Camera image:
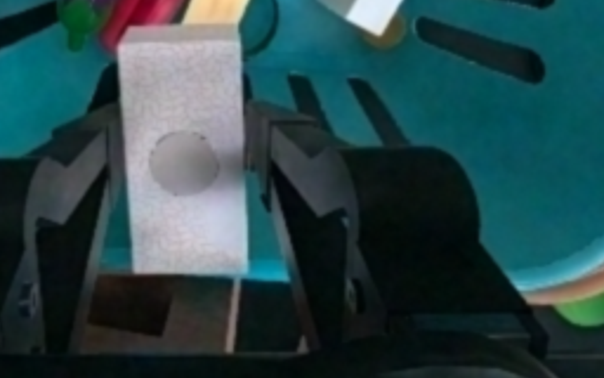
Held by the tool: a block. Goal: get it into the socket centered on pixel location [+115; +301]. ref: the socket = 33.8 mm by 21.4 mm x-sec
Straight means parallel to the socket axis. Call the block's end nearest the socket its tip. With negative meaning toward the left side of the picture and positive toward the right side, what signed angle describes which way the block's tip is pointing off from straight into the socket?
+4°
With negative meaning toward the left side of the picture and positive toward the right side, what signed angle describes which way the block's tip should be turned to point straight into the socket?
-4°
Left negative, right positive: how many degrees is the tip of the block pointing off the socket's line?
4°
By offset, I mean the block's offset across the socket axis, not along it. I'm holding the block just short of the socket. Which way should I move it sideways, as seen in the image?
Left.
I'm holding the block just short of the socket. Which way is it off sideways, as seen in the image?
Right.
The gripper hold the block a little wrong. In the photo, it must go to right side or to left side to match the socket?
Left side
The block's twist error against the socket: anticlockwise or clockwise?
The twist error is anticlockwise.
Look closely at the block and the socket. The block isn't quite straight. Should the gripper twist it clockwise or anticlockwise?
clockwise
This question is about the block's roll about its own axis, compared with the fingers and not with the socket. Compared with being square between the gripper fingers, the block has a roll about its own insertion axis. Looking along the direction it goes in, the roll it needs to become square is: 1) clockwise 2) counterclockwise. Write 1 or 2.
2
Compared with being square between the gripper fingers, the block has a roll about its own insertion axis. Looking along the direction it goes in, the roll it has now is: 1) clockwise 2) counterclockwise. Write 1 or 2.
1
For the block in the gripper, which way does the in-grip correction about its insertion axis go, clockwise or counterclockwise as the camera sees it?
counterclockwise
